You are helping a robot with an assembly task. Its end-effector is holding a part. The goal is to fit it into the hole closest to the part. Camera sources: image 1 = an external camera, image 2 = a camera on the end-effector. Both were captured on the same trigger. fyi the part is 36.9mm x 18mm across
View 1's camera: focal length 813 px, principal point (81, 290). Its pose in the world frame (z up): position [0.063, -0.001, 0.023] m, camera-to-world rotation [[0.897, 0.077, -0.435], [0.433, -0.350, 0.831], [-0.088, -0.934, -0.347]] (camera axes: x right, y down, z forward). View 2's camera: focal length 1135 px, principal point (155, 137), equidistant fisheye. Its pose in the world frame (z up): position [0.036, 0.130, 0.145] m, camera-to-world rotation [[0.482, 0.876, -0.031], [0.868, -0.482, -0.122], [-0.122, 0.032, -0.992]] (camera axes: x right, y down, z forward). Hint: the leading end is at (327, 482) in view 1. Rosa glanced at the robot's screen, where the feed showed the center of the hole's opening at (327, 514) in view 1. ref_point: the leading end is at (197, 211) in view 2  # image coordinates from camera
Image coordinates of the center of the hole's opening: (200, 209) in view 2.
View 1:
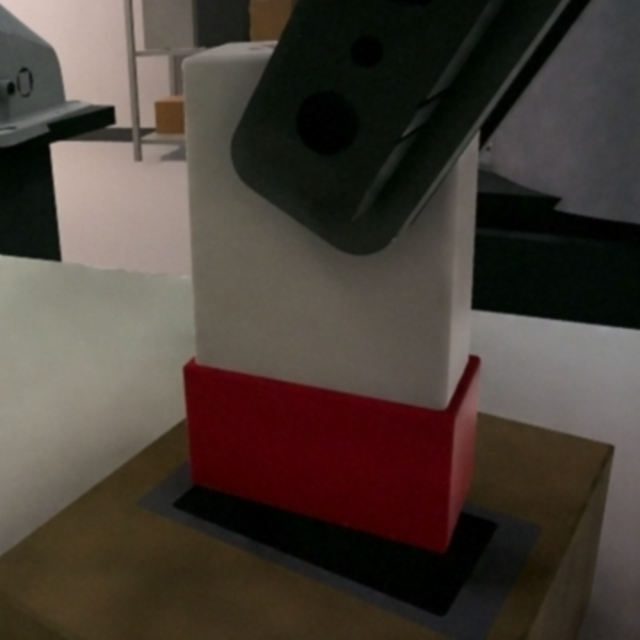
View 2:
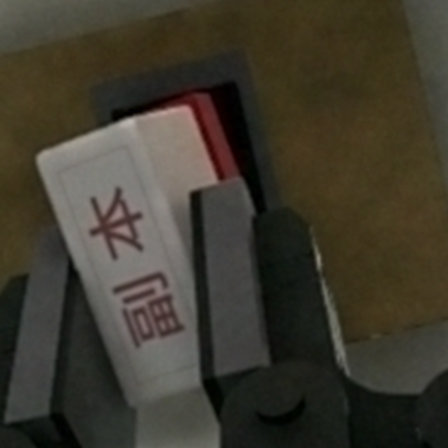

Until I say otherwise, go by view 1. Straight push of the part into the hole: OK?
Not yet. Turn the part 7.1° clockwise, as seen from its tail end. Then push it straight in.
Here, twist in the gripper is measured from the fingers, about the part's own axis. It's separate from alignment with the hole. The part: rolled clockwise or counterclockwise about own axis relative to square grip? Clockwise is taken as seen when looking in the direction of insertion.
counterclockwise
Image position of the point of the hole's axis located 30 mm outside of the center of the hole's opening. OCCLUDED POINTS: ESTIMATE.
(331, 334)
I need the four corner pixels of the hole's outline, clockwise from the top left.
(169, 505), (245, 441), (499, 523), (443, 618)
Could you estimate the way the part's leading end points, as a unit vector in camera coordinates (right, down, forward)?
[0.11, 0.92, 0.37]
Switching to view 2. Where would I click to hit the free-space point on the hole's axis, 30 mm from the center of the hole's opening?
(183, 228)
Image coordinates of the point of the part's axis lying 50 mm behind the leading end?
(150, 250)
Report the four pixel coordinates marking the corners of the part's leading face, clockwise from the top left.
(112, 129), (208, 92), (283, 292), (186, 326)
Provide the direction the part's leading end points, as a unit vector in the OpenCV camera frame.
[0.16, -0.04, 0.99]
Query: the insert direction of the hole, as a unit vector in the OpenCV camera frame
[0.12, -0.03, 0.99]
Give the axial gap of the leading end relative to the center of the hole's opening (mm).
5.5 mm
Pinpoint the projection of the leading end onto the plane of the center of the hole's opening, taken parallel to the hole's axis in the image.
(200, 208)
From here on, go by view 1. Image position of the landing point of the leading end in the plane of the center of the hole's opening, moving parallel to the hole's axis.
(326, 513)
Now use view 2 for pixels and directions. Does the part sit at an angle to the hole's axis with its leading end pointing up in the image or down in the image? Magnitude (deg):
up, 0.4°
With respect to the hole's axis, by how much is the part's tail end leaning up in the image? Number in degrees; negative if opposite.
-0.4
